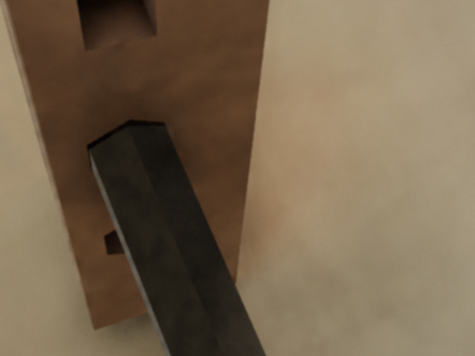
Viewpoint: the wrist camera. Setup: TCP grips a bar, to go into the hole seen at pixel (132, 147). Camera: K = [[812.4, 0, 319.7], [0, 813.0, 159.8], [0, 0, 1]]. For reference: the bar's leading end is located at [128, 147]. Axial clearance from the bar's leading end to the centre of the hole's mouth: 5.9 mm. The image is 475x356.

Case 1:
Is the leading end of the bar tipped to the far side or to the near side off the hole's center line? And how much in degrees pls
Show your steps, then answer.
Leading end at [128, 147]
20 mm back along its center line: [193, 304]
If it were straight, that would be at [182, 300]
The difference has a component of 8.2 px to the far side
At about 3.5 px/mm, that's 8.2 / 3.5 = 2.3 mm
Its rear end leans asin(2.3 / 20) = 7° that way, so its leading end points to the near side
Answer: Near side, 7°
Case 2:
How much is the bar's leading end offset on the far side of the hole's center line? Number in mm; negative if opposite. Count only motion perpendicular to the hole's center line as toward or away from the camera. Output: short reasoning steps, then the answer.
Leading end at [128, 147], hole at [132, 147]
Gap along the axis ≈ 5.9 mm
Pushed straight in, it lands at [114, 108]
Its miss has a component of 43.2 px to the near side
Scale that way ≈ 4.58 px/mm
Offset = 43.2 / 4.58 = 9.4 mm
Answer: -9.4
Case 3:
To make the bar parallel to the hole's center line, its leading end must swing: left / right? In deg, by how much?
Right, 3°
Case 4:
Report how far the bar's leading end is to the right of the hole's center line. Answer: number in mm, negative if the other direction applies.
-0.5
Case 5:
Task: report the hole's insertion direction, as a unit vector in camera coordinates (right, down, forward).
[-0.39, -0.80, 0.45]
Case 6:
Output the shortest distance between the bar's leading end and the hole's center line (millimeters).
9.4 mm
